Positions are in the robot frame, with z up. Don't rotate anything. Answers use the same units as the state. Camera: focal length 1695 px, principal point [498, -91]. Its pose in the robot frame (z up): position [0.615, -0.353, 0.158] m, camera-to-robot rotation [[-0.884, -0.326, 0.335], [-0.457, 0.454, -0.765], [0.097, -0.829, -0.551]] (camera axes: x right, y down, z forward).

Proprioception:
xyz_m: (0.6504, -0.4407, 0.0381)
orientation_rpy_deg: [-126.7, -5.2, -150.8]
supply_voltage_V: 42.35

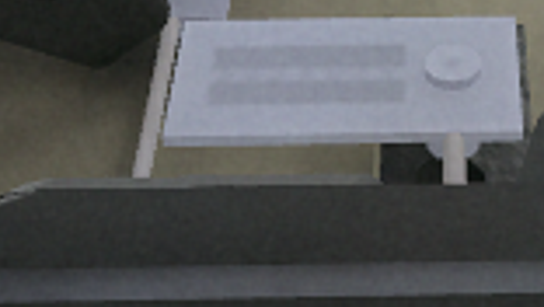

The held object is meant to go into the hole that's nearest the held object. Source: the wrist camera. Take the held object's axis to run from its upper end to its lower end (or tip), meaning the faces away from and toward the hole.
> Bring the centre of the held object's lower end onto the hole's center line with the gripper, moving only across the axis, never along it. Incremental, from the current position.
(-0.0013, 0.0024, 0.0000)

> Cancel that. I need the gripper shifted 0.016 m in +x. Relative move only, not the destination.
(0.0160, 0.0000, 0.0000)
